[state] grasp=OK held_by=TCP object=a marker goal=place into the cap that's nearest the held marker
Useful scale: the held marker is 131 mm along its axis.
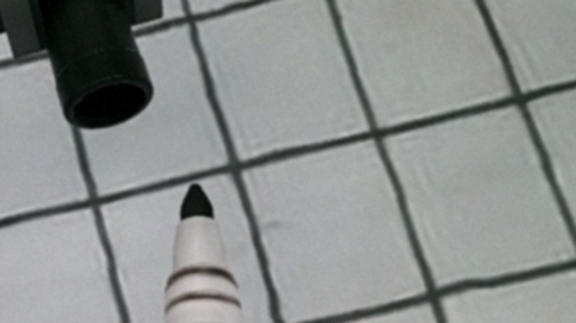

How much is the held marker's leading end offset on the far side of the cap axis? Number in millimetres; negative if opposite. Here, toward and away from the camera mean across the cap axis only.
-3.6
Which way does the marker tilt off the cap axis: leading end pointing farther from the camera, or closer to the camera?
Farther
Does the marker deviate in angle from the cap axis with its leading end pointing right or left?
Right
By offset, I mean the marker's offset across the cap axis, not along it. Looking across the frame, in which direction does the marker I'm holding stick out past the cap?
To the right.
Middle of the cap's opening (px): [109, 105]
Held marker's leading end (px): [194, 185]
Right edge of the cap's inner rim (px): [145, 93]
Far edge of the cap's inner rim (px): [115, 122]
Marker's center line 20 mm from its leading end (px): [201, 293]
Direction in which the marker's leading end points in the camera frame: [0.01, -0.85, 0.52]
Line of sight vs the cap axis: 60°
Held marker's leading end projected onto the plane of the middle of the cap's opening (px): [158, 77]
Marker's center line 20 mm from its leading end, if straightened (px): [232, 295]
